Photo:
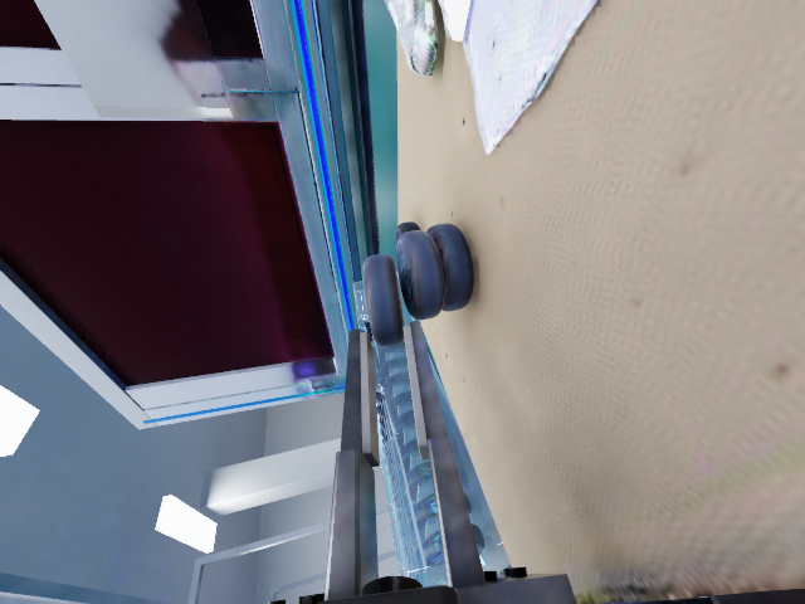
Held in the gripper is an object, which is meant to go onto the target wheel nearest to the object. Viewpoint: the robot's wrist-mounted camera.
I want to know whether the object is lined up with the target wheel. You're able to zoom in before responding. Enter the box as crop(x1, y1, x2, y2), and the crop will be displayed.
crop(320, 190, 520, 390)
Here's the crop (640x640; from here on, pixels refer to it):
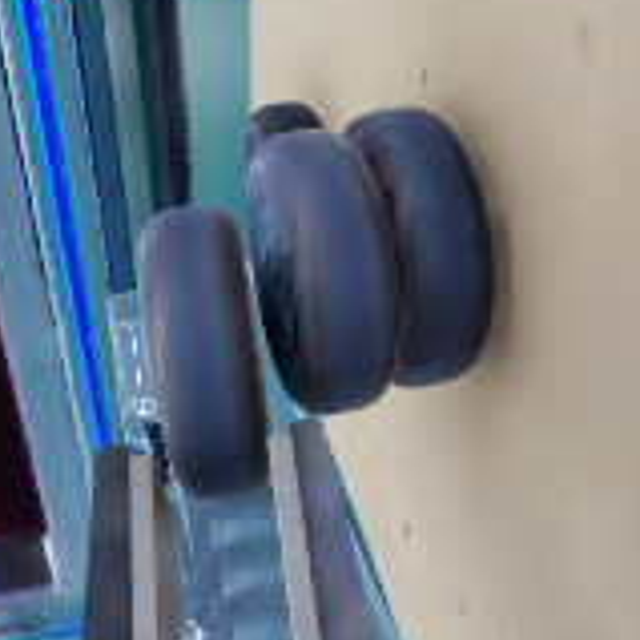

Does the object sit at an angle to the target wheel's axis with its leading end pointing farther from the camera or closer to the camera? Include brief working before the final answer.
If it were straight, the object would be seen about 80° from end-on
It's seen about 91° from end-on
Its back end leans 91 - 80 = 11° farther from the camera, so its leading end points closer to the camera
Answer: closer

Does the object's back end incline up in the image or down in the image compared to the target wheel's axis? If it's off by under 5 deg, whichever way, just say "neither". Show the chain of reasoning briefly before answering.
Leading end at (258, 346)
10 mm back along its center line: (191, 355)
If it were straight, that would be at (192, 357)
The difference has a component of 1.6 px up in the image
At about 6.73 px/mm, that's 1.6 / 6.73 = 0.2 mm
Its back end leans asin(0.2 / 10) = 1° that way, so its leading end points down in the image
Answer: neither
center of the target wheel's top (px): (271, 281)
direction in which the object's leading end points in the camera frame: [0.99, -0.15, -0.01]
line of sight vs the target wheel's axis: 79 deg
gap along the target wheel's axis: 4.4 mm
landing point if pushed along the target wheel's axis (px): (286, 341)
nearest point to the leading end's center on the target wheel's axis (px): (243, 285)
